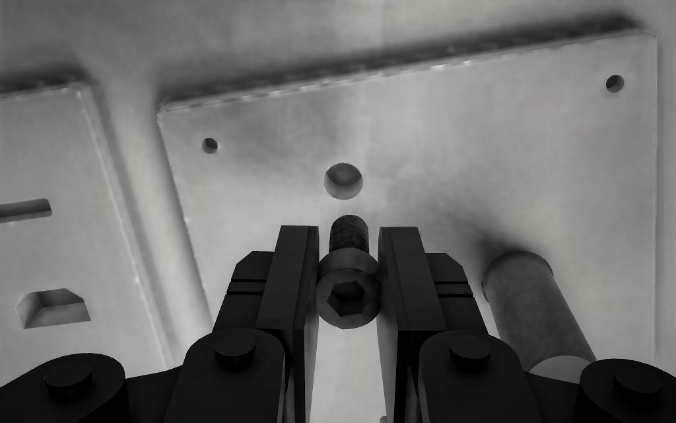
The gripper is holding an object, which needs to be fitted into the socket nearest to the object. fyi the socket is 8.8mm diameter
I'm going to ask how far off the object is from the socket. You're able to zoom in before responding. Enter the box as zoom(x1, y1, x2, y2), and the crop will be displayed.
zoom(260, 110, 450, 300)
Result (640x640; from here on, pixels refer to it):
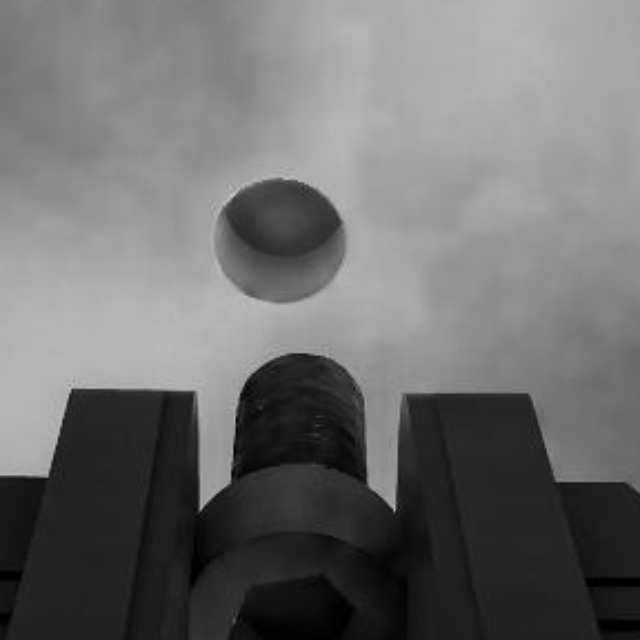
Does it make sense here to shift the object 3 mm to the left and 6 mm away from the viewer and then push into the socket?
No. That move goes the wrong way. Move the object 3 mm to the left and 6 mm toward the viewer. Then slide it straight in.
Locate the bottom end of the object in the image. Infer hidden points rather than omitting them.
[300, 409]
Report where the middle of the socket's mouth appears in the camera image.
[279, 241]
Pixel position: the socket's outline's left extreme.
[214, 235]
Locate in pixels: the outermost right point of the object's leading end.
[364, 415]
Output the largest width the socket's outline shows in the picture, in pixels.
129 px
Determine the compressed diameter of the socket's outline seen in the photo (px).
121 px
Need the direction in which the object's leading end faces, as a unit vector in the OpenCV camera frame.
[0.02, -0.39, 0.92]
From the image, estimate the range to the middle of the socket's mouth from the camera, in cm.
15.5 cm
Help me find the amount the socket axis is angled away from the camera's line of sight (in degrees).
20°
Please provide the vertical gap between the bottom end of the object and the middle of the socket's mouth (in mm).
14 mm
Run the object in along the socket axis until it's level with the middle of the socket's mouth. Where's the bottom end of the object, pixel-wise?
[307, 327]
